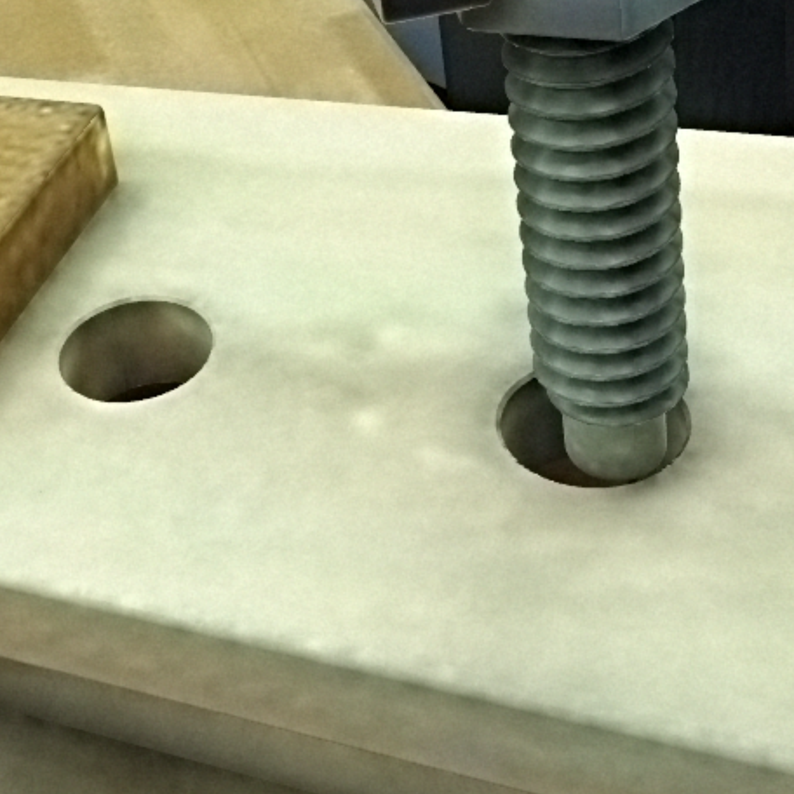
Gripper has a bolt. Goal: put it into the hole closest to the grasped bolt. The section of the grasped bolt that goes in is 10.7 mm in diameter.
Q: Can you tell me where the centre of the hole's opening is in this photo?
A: (591, 420)
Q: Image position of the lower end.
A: (615, 450)
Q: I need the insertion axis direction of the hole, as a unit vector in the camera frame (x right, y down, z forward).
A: [0.20, 0.85, 0.49]
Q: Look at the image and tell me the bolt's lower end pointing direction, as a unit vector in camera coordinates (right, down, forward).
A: [0.20, 0.85, 0.48]
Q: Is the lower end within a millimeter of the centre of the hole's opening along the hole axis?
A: yes
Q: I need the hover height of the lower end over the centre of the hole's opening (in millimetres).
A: 0.4
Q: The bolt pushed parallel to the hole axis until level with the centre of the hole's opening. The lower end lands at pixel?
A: (616, 453)
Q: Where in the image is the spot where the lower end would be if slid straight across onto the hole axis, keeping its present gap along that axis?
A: (591, 417)
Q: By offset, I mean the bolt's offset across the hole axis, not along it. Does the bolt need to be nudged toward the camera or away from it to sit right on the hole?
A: Away from it
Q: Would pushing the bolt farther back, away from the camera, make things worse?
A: No
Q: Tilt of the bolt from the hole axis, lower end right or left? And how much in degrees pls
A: 1 degree right
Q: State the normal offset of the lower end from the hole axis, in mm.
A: 4.1
